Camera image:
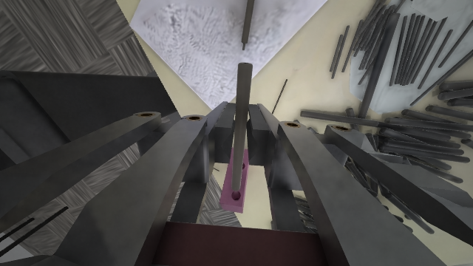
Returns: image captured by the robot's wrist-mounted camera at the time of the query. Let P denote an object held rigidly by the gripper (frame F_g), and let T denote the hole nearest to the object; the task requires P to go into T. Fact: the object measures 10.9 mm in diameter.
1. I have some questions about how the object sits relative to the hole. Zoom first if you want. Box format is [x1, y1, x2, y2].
[190, 150, 290, 250]
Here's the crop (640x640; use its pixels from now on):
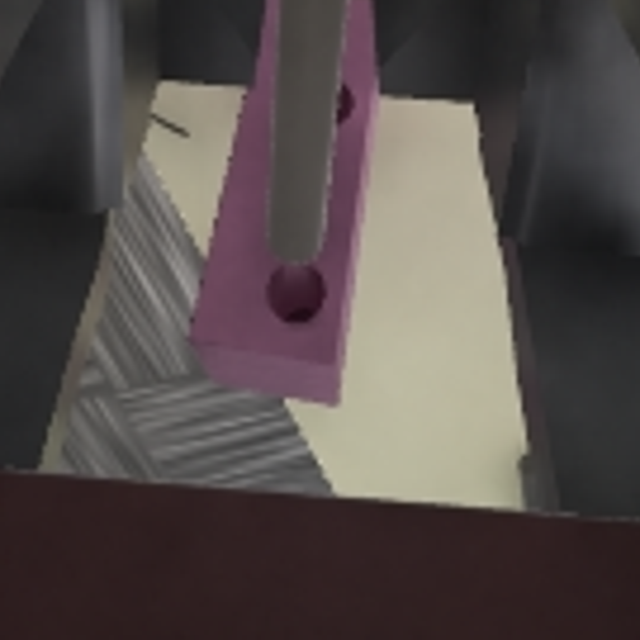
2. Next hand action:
Swing the object's back end 9° left and 19° towards the camera, pivoting on its leading end. Move the object 1.4 mm left and 2.4 mm towards the camera. Then slide it straight in.
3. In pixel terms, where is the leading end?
x=294, y=243
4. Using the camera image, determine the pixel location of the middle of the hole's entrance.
x=296, y=291
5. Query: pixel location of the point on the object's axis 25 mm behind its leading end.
x=301, y=151
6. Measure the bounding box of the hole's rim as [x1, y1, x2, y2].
[266, 260, 325, 323]
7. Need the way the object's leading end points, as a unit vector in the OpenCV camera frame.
[-0.05, 0.85, 0.52]
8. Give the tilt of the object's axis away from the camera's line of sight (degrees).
37
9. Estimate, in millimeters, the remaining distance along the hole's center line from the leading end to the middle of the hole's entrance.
Unclear from nearly end-on: probably 17 to 39 mm. A side view would settle it.
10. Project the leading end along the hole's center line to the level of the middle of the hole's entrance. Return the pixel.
x=300, y=278
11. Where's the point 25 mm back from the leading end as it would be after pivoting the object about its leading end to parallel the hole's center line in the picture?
x=286, y=196
